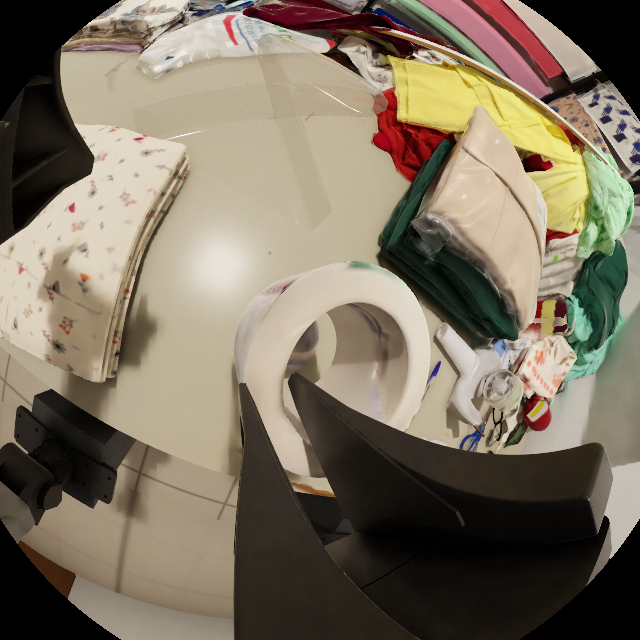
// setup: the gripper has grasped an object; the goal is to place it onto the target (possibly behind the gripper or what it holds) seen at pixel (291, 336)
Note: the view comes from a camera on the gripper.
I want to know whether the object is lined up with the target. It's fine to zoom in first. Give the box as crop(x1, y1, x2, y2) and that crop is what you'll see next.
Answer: crop(170, 200, 400, 430)
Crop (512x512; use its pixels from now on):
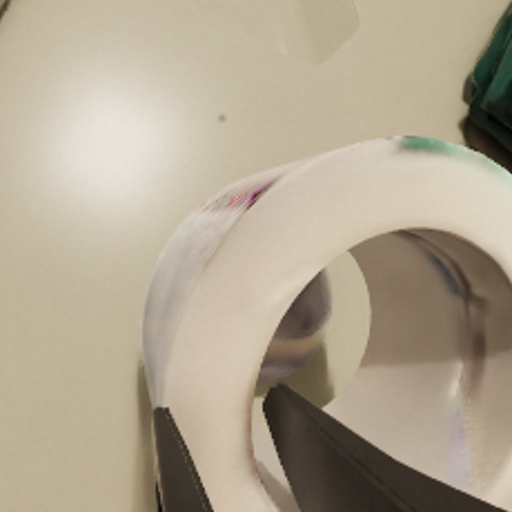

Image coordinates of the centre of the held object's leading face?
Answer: (285, 326)

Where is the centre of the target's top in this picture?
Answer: (269, 303)

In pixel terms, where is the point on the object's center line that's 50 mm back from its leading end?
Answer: (334, 356)

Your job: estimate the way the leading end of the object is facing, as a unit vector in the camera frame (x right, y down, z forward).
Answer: [-0.38, -0.09, 0.92]

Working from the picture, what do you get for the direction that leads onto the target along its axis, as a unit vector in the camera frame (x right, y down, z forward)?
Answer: [-0.37, 0.03, 0.93]

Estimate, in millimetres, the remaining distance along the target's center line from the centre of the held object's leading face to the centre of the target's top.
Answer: Unclear at this size: probably 32 to 60 mm. A closer look would settle it.

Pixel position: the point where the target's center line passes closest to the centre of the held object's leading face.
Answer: (301, 306)

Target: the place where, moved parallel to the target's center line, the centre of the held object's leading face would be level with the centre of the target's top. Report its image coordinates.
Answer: (255, 320)

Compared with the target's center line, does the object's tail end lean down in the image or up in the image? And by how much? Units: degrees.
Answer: down, 7 degrees

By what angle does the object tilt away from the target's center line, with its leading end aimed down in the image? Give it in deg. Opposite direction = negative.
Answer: -7

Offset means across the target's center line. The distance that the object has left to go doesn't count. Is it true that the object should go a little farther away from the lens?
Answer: Yes

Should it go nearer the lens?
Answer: No
